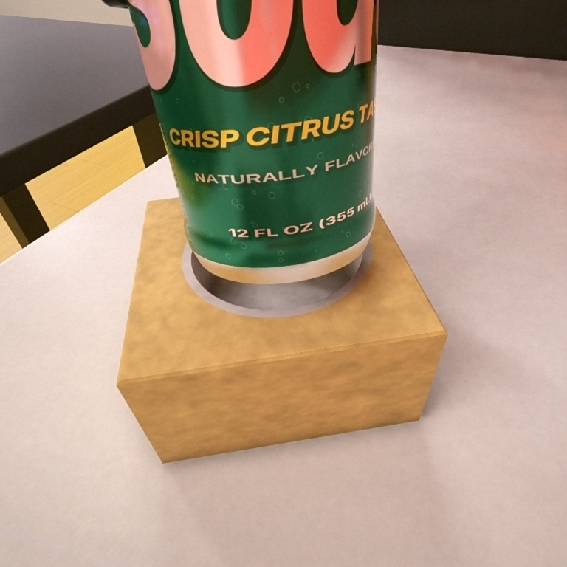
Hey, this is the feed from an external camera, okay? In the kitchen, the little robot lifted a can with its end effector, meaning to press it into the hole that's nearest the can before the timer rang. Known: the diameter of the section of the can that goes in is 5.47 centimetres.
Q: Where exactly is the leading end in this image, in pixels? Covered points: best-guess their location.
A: (282, 239)
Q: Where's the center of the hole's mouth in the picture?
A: (276, 247)
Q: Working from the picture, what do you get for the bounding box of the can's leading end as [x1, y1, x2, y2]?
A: [196, 207, 369, 285]
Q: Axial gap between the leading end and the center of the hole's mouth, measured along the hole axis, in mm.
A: 8 mm
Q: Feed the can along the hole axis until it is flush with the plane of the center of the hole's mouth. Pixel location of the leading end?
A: (283, 261)
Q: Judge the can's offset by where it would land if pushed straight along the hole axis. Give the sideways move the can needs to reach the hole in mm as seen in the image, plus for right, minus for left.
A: -2 mm
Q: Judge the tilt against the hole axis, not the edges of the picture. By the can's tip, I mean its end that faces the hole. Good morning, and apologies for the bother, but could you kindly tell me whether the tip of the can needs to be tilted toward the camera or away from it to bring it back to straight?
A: Away
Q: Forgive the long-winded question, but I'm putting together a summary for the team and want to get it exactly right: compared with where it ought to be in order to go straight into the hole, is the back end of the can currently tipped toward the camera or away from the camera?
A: Away
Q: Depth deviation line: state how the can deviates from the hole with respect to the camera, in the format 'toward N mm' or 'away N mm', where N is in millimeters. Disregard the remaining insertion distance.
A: toward 7 mm
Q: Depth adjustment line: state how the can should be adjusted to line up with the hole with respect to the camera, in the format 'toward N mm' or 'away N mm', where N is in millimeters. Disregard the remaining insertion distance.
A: away 7 mm
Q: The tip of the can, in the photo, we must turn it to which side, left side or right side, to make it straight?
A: left
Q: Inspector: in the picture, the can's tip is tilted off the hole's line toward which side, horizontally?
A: Right
